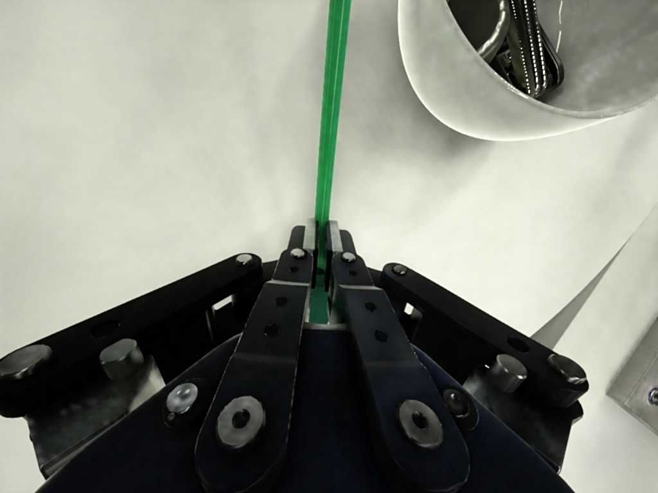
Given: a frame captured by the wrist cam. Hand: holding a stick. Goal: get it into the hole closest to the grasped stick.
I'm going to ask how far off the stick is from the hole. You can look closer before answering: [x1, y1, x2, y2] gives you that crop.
[260, 210, 360, 310]
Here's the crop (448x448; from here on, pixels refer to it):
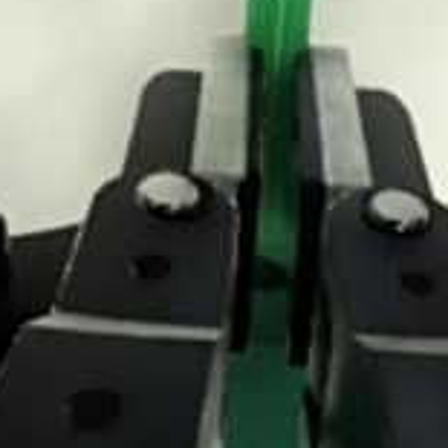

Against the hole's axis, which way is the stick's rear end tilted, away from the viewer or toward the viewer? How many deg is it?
toward, 4°

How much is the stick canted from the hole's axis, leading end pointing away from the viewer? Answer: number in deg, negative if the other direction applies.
4

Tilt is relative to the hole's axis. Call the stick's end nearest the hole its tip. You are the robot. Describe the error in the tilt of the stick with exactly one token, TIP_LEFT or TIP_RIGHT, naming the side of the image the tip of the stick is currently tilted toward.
TIP_RIGHT

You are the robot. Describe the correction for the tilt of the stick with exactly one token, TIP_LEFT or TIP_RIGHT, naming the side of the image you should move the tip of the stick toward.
TIP_LEFT
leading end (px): [261, 227]
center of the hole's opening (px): [252, 271]
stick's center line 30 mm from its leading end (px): [281, 12]
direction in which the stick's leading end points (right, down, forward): [-0.10, 0.89, 0.45]
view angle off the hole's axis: 61°
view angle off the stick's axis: 59°

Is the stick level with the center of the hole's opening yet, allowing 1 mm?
no
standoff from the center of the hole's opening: 6 mm
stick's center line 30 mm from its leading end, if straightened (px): [313, 13]
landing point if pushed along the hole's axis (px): [251, 269]
